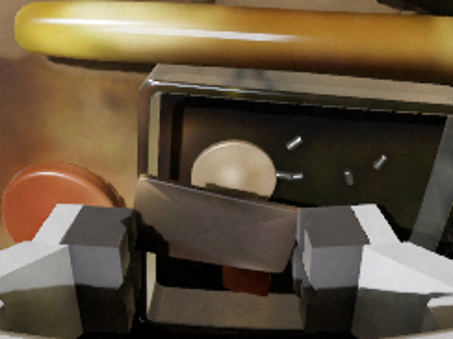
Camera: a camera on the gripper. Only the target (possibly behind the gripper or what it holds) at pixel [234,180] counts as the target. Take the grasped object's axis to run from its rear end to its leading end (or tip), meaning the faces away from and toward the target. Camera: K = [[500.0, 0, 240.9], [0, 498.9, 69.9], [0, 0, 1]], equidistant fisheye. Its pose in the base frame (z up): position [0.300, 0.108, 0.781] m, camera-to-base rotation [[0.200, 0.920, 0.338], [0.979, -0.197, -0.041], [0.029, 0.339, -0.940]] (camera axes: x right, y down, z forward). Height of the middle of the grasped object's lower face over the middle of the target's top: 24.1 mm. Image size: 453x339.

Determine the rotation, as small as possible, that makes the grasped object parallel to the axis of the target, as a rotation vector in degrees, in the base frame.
[1, 3, 0]

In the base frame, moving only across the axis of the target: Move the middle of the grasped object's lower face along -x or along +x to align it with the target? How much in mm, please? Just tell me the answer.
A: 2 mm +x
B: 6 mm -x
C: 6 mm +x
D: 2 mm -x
C

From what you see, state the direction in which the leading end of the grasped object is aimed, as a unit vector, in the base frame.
[0.05, -0.02, -1.00]

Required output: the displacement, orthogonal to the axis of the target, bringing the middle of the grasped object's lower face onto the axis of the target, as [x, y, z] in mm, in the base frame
[6.3, 2.4, 0.0]

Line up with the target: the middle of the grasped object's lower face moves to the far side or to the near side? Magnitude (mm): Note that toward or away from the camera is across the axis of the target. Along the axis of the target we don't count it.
Far side, 6 mm

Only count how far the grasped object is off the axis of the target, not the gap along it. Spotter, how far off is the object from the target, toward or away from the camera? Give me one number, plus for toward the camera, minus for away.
+6 mm

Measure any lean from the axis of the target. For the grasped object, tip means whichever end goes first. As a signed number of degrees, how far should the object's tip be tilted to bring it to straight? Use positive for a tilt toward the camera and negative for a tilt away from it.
+3°

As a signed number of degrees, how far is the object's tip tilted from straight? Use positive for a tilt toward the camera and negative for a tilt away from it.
-3°

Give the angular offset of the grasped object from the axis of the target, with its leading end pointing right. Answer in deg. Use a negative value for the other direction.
-1

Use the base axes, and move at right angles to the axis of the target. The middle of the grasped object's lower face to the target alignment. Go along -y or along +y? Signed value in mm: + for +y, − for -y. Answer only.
2
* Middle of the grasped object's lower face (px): (216, 224)
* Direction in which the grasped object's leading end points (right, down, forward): [-0.04, -0.28, 0.96]
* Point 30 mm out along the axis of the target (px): (236, 267)
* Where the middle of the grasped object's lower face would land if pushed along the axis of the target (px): (217, 159)
